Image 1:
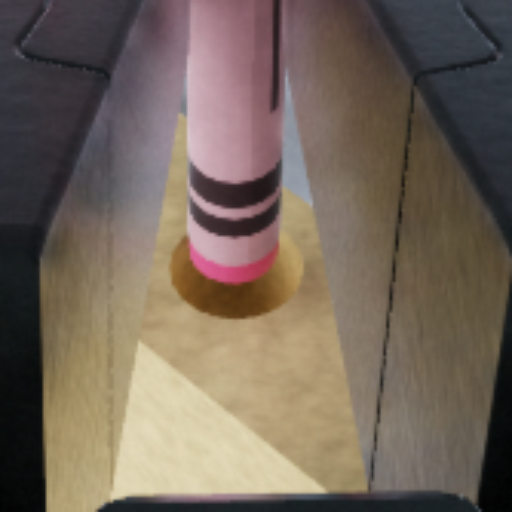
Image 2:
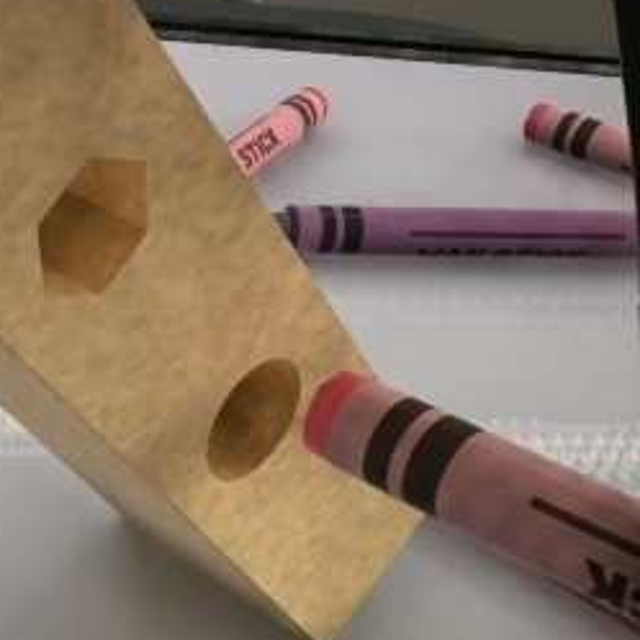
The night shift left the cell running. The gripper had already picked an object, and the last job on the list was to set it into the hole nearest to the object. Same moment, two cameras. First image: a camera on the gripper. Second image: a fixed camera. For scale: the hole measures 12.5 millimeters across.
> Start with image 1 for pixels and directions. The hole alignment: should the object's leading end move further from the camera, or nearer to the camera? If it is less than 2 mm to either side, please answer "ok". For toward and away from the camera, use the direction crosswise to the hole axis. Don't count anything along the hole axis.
Further
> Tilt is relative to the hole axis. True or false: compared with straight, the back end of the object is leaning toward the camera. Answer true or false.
true
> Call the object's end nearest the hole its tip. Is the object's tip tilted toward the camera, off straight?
No.
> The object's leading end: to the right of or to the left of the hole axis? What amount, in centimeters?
0.02 cm left
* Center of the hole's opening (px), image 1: [236, 267]
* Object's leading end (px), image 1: [234, 251]
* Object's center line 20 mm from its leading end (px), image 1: [236, 97]
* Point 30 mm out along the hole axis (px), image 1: [242, 26]
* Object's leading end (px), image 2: [328, 410]
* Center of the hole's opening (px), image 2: [254, 420]
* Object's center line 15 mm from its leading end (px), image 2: [478, 482]
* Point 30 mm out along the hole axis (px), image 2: [542, 588]
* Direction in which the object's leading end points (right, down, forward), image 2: [-0.64, -0.40, 0.65]
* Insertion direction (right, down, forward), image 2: [-0.64, -0.45, 0.63]
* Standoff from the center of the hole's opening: 0.71 cm
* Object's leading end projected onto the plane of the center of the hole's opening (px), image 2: [266, 376]
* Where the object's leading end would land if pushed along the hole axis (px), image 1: [233, 304]
